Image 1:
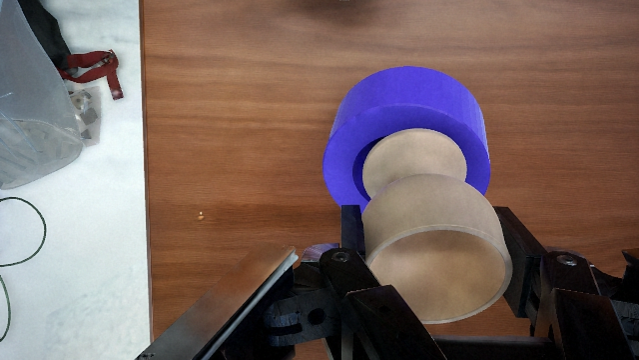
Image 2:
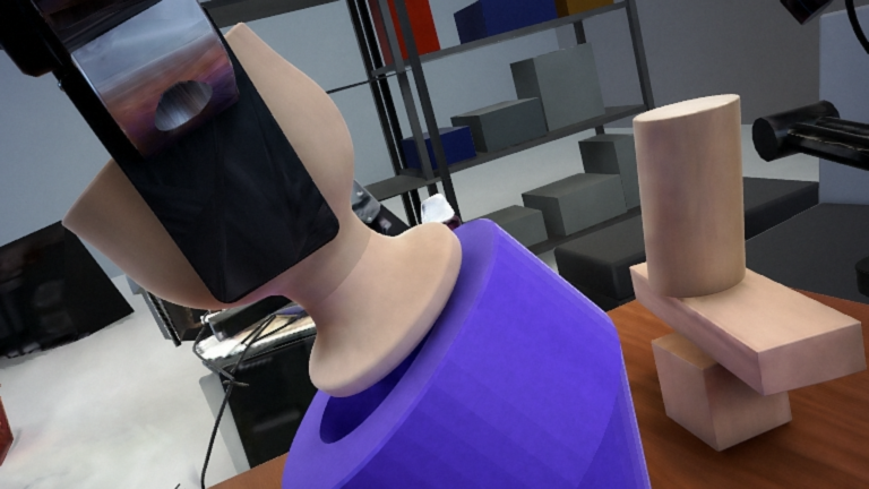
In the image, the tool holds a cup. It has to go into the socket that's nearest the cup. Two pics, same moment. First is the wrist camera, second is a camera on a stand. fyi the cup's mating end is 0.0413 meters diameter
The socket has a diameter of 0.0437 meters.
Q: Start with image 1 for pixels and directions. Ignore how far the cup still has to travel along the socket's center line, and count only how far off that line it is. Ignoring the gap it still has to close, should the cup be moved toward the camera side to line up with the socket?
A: No

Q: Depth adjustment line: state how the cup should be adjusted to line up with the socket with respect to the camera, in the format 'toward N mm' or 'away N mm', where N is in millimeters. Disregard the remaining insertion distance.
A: away 7.1 mm

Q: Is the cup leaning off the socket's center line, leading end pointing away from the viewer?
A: Yes

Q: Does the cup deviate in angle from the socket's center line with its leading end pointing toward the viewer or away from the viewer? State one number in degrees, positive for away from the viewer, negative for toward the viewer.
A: 2

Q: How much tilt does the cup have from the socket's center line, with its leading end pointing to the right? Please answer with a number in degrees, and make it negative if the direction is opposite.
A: -9

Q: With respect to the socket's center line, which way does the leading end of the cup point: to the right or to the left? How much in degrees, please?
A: Left, 9°
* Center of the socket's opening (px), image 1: (403, 176)
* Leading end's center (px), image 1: (412, 170)
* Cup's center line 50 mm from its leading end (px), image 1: (431, 261)
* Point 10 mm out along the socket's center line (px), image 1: (401, 191)
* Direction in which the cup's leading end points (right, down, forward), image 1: [0.04, -0.61, 0.79]
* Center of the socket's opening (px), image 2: (383, 350)
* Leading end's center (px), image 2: (391, 312)
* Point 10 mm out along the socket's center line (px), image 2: (345, 323)
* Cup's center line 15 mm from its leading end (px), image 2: (336, 267)
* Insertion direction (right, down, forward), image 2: [0.77, 0.60, 0.22]
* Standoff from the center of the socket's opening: 4.3 mm
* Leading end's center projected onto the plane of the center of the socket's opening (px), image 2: (408, 324)
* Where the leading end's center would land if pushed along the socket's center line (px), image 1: (413, 163)

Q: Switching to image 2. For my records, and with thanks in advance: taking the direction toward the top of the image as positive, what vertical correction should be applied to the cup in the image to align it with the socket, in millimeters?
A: -7.3 mm
